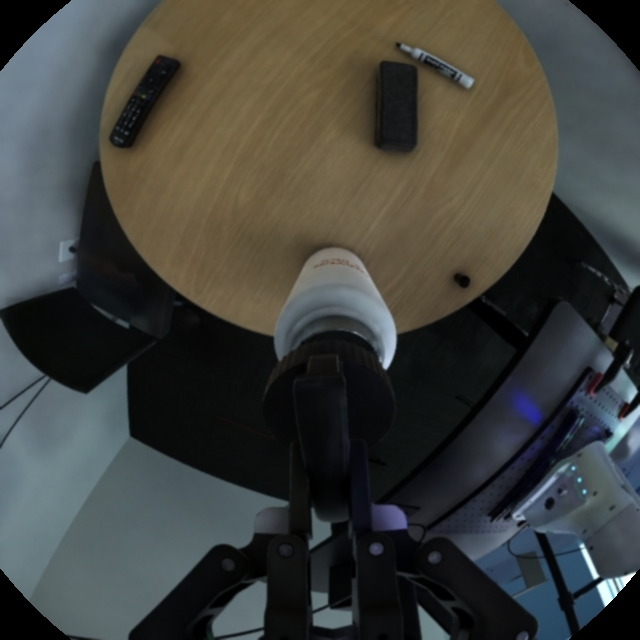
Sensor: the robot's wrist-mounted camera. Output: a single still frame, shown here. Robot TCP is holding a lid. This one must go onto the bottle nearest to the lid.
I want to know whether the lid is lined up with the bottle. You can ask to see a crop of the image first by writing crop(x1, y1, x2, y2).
crop(190, 270, 500, 580)
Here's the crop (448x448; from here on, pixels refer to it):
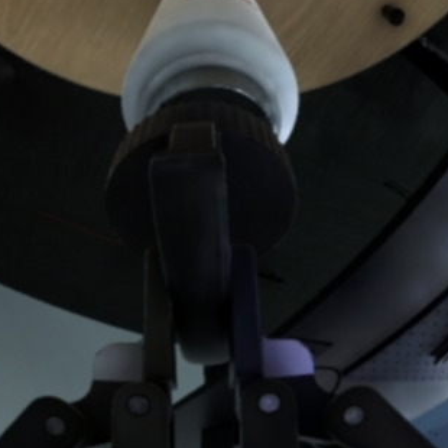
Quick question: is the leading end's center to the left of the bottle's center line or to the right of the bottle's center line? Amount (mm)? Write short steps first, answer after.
Leading end at x=201, y=179, bottle at x=210, y=144
Gap along the axis ≈ 19.6 mm
Pushed straight on, it lands at x=201, y=151
Its miss has a component of 9.1 px to the left
Scale that way ≈ 2.33 px/mm
Offset = 9.1 / 2.33 = 3.9 mm
=> left, 3.9 mm
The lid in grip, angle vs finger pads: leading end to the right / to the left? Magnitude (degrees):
right, 2 deg
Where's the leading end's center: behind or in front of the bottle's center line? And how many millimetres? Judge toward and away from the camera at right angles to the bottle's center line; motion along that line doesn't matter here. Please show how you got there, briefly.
Leading end at x=201, y=179, bottle at x=210, y=144
Gap along the axis ≈ 19.6 mm
Pushed straight on, it lands at x=201, y=151
Its miss has a component of 7.1 px away from the viewer
Scale that way ≈ 1.94 px/mm
Offset = 7.1 / 1.94 = 3.7 mm
=> behind, 3.7 mm
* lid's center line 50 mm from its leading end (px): x=201, y=278
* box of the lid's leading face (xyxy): [114, 99, 288, 240]
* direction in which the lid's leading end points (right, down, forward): [0.03, -0.36, 0.93]
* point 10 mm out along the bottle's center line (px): x=211, y=157
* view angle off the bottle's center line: 32 deg
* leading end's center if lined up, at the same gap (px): x=211, y=171
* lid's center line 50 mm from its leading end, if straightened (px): x=199, y=279
